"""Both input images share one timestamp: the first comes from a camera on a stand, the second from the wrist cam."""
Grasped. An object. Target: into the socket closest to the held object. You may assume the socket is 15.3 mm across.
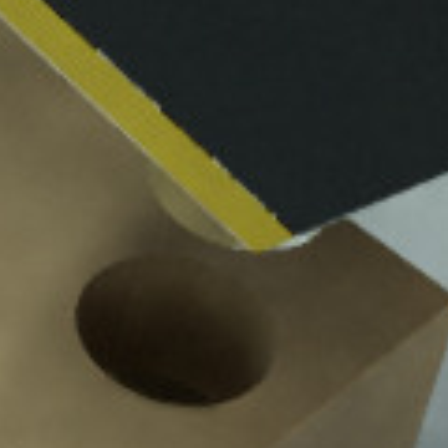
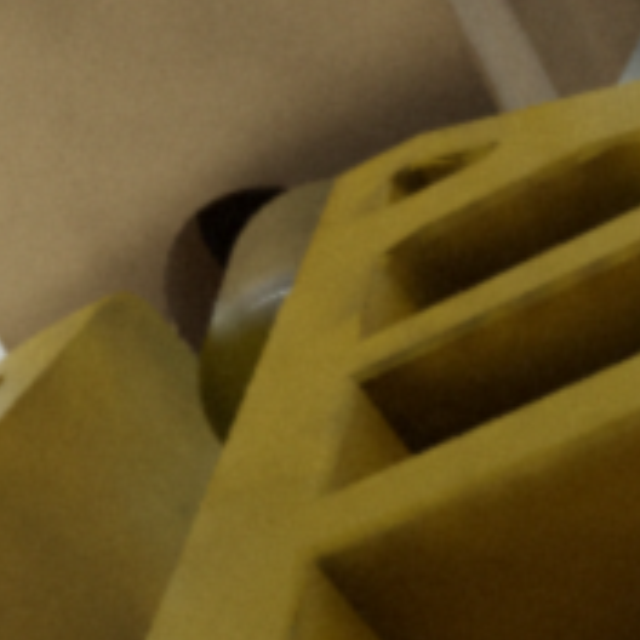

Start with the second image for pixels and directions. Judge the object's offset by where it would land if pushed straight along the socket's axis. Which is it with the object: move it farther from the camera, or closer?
Move it farther from the camera, 6.3 mm.
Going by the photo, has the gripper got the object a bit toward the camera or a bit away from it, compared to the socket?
A bit toward the camera, 6.3 mm.
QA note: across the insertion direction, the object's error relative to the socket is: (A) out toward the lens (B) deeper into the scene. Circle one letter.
A
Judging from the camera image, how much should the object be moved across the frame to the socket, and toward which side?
4.5 mm toward the left
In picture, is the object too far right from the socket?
Yes
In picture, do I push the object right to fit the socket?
No
